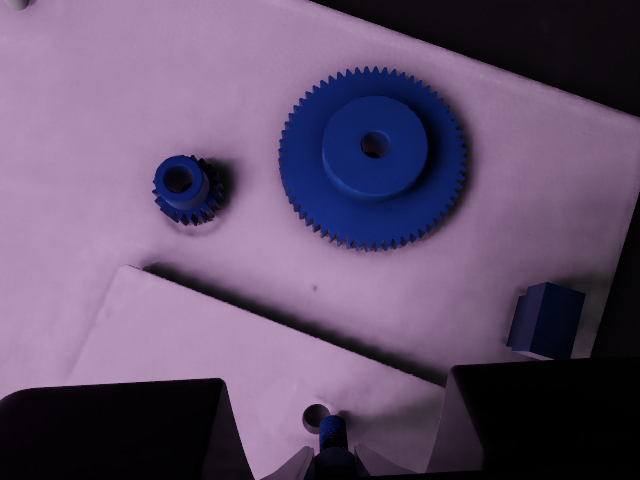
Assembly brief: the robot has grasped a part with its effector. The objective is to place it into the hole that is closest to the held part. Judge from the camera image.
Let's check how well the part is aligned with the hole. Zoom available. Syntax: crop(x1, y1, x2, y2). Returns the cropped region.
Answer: crop(270, 370, 380, 480)
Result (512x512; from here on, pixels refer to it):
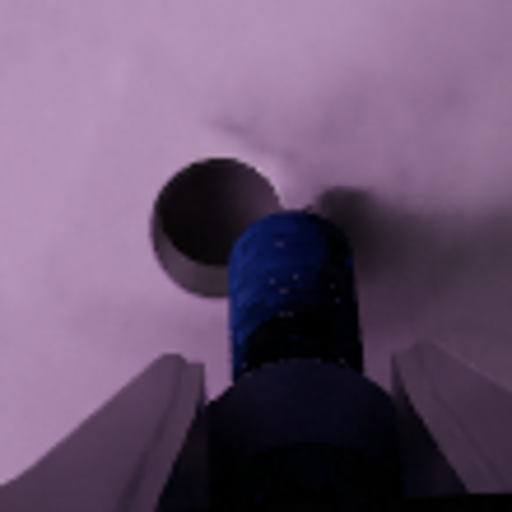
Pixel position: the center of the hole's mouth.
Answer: (219, 227)
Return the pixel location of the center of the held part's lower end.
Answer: (290, 261)
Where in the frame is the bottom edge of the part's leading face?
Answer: (289, 318)
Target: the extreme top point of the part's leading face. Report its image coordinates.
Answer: (291, 204)
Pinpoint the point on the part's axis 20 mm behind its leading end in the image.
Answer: (302, 454)
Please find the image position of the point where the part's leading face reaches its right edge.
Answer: (354, 261)
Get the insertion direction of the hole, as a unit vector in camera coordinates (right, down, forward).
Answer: [0.00, 0.17, 0.99]
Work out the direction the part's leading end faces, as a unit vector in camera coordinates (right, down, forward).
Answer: [-0.01, -0.24, 0.97]
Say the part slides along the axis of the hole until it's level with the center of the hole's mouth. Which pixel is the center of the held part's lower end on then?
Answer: (289, 252)
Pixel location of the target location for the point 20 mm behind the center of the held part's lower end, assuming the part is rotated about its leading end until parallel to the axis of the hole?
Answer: (298, 311)
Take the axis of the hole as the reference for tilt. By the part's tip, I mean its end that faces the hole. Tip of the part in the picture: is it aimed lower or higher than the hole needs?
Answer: higher
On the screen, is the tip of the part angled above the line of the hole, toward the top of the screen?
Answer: Yes
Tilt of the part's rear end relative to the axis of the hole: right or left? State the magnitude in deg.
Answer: right, 0.7°
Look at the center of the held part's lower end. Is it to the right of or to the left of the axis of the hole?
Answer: right
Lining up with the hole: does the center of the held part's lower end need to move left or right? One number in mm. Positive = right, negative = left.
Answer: -4.5
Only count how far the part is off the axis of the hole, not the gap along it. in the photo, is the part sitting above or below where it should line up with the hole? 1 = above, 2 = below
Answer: 2
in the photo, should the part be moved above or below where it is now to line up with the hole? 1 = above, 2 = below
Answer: 1
